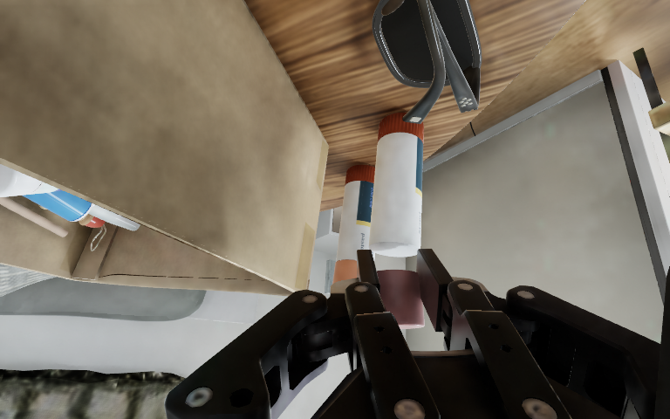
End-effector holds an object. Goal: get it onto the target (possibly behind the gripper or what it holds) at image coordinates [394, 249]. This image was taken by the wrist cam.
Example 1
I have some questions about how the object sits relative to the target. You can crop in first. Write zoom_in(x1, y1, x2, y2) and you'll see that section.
zoom_in(340, 210, 450, 320)
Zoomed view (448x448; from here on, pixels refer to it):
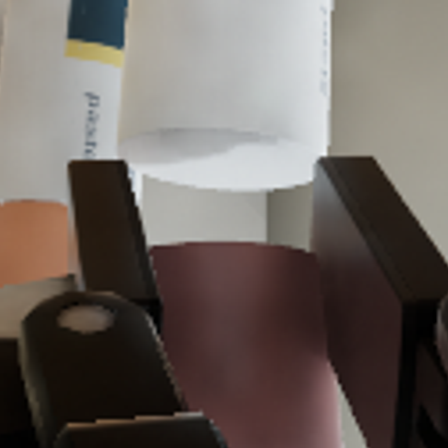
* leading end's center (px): (212, 266)
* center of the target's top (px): (219, 161)
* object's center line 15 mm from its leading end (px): (218, 392)
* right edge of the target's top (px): (327, 169)
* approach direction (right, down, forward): [0.12, -0.92, 0.38]
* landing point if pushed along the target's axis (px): (219, 155)
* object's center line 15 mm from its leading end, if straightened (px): (205, 391)

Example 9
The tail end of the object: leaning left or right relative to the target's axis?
right

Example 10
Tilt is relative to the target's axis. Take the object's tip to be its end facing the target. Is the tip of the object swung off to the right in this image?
No.

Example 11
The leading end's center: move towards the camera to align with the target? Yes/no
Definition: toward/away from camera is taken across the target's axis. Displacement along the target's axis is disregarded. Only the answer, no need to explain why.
no

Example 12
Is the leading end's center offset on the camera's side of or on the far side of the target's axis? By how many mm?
camera's side, 3 mm
